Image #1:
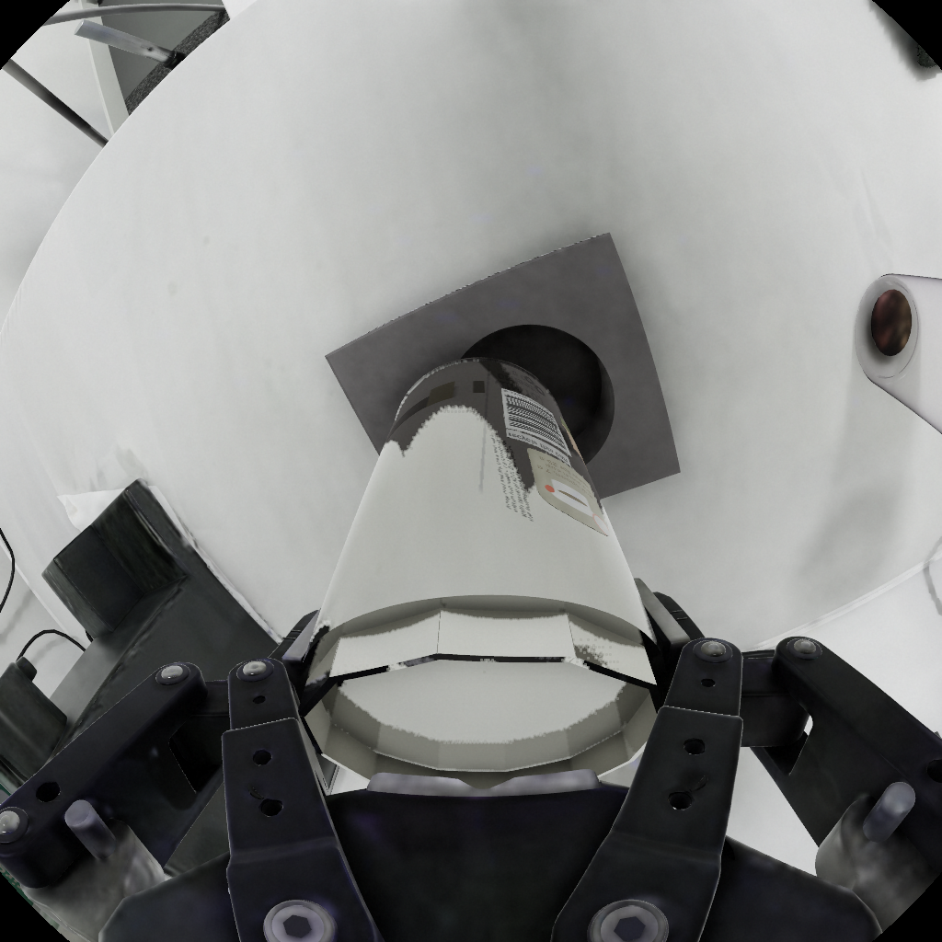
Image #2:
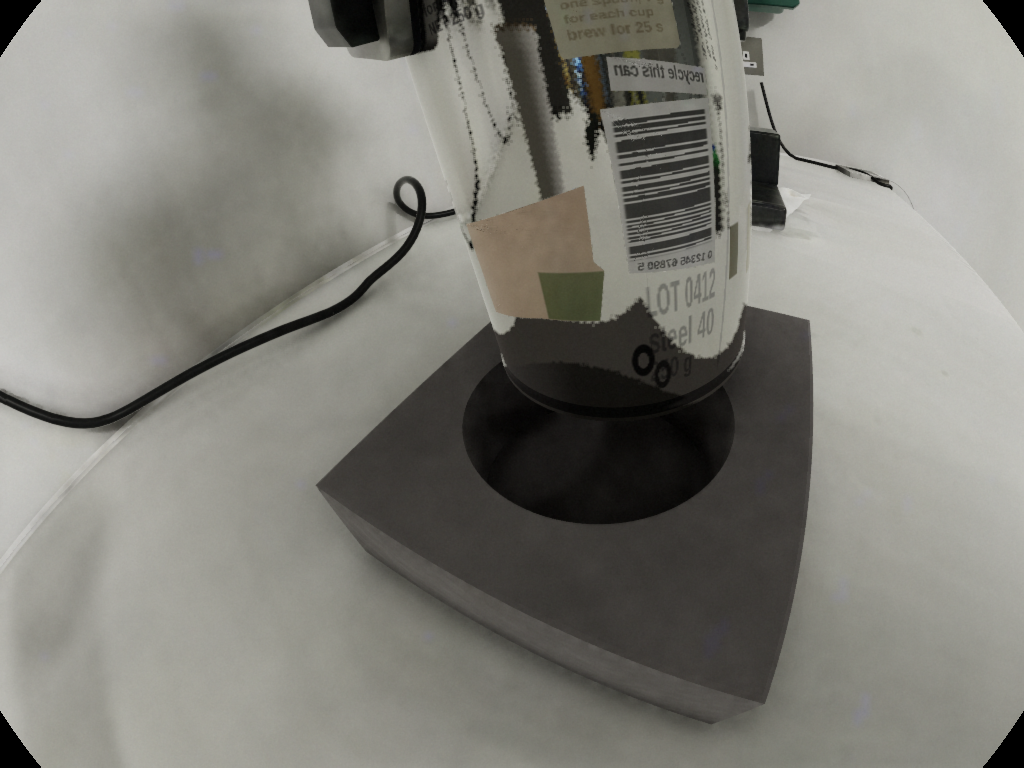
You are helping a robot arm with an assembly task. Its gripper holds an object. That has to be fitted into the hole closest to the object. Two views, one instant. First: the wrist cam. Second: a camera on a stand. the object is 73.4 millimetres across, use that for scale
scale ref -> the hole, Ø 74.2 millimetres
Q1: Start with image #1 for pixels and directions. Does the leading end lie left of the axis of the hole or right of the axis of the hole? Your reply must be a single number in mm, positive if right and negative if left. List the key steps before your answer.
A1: Leading end at (479, 441), hole at (530, 409)
Gap along the axis ≈ 8.9 mm
Pushed straight in, it lands at (480, 432)
Its miss has a component of 46.9 px left
Scale that way ≈ 2.28 px/mm
Offset = 46.9 / 2.28 = 20.6 mm
So: -20.6
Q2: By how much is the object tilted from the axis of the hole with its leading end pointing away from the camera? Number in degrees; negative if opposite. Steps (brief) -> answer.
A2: If it were straight, the object would be seen about 25° from end-on
It's seen about 26° from end-on
Its rear end leans 26 - 25 = 1° away from the camera, so its leading end points toward the camera
So: -1
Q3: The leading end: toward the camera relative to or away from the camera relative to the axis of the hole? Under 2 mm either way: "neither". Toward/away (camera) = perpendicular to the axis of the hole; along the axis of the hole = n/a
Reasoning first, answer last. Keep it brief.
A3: Image #1: leading end at (479, 441), hole at (530, 409)
Image #2: leading end at (621, 330), hole at (598, 405)
Let g be the gap along the axis, d the offset away from image #1's camera, and s the offset to the right in image #1
s ≈ -20.6 mm
In image #1 it looks 12.1 mm out along the axis: 0.34 g + 0.93 d + 0.15 s = 12.1
In image #2 it looks 22.2 mm out along the axis: 0.74 g + 0.52 d - 0.43 s = 22.2
Solving: g = 8.8 mm, d = 13.1 mm
So: Away
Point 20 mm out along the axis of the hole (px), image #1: (531, 427)
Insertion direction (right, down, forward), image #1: [0.11, -0.47, 0.88]
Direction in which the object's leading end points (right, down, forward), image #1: [0.01, -0.50, 0.87]
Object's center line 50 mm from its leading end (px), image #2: (598, 164)
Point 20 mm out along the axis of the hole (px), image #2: (597, 343)
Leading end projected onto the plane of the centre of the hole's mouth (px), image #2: (621, 354)
